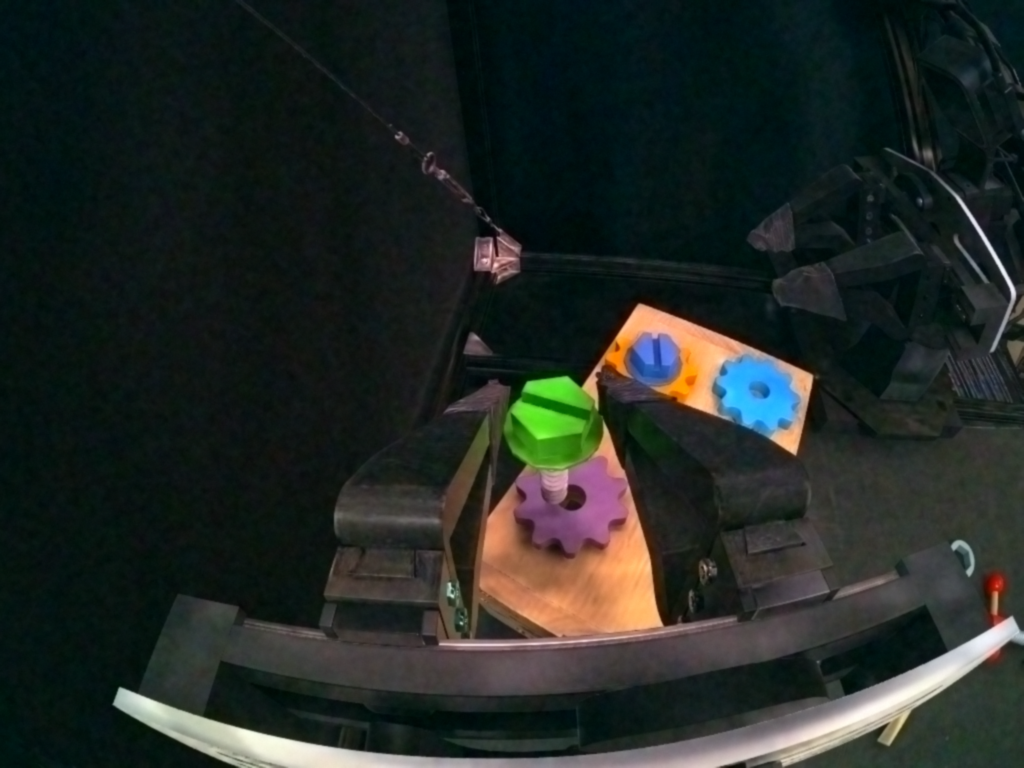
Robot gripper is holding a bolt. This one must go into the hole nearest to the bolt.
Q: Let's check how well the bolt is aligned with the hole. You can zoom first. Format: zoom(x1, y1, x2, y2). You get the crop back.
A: zoom(470, 390, 630, 550)
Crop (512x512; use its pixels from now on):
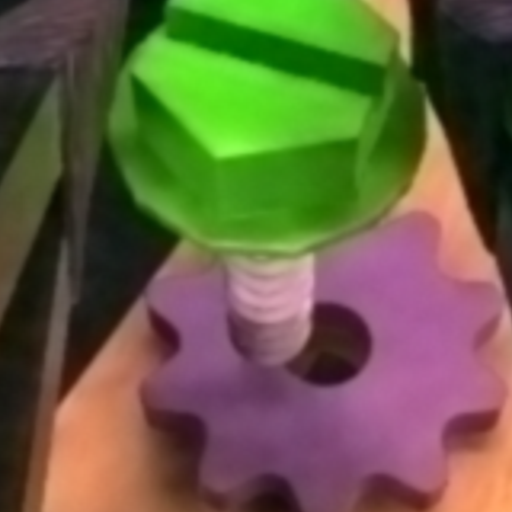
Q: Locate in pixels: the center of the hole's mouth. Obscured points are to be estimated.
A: (325, 343)
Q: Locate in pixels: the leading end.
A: (269, 331)
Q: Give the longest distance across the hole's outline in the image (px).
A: 93 px
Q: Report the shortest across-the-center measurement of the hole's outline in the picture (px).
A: 83 px
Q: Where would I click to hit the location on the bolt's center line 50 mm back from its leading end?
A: (267, 111)
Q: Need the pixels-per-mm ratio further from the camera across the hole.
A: 6.3
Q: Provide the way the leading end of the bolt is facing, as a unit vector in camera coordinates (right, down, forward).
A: [0.08, 0.65, 0.75]
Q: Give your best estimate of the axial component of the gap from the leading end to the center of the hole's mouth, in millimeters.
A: 14.8 mm
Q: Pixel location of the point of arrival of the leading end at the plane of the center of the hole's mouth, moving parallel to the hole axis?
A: (269, 375)
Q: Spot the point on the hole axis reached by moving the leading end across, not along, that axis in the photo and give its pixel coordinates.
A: (328, 296)
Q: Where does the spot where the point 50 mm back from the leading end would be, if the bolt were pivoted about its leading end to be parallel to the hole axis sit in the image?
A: (266, 124)
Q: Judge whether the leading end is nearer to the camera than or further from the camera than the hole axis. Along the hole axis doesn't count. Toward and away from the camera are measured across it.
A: Nearer
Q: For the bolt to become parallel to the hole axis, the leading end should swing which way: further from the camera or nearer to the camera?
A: Further
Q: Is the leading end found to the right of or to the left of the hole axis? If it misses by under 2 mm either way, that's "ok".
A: Left
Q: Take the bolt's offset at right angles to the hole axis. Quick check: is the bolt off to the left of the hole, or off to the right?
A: It's off to the left.
